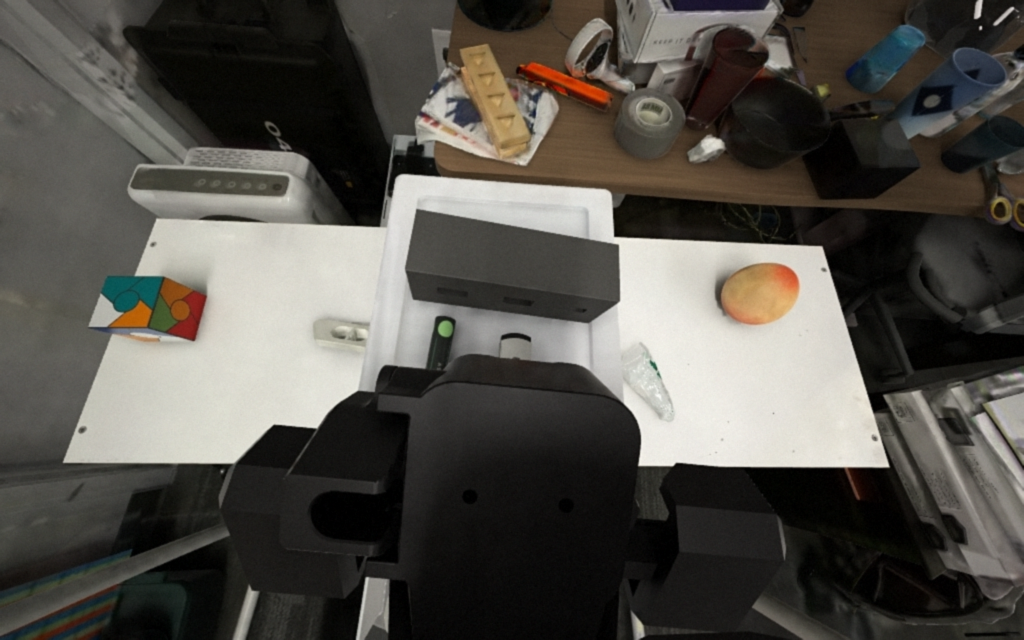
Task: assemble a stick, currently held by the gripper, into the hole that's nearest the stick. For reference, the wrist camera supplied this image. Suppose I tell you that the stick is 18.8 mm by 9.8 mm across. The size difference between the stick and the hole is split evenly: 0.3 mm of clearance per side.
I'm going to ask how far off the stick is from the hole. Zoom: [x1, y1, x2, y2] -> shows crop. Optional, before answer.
[470, 280, 570, 380]
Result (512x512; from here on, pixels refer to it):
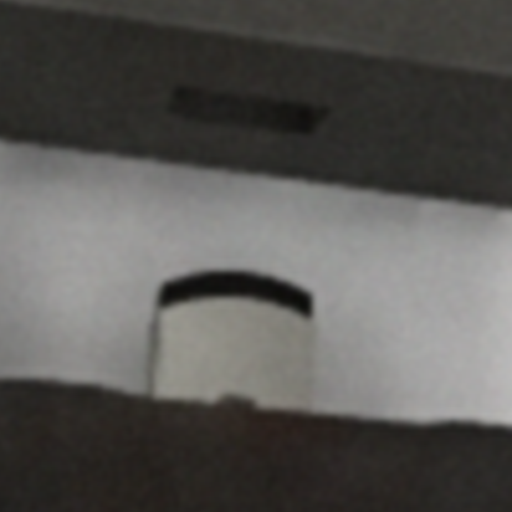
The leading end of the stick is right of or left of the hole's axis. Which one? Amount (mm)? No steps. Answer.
0.1 mm right
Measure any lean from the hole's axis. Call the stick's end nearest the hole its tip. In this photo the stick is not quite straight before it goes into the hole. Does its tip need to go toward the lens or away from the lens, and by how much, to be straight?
Away from the lens, 4°
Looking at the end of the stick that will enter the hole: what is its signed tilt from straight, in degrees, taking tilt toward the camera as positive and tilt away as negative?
4°
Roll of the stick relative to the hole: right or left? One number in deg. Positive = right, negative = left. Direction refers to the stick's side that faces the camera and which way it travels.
-2
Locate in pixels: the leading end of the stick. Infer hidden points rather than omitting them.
(235, 276)
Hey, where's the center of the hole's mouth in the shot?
(246, 111)
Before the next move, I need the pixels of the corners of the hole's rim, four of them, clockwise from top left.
(177, 86), (332, 108), (311, 135), (163, 115)
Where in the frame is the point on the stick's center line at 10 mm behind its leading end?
(230, 358)
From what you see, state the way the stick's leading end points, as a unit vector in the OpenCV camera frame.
[0.05, -0.97, 0.24]
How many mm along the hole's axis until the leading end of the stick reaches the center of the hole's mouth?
22.0 mm
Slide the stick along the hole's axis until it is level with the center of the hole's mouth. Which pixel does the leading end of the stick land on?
(248, 107)
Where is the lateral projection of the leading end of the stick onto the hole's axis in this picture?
(233, 280)
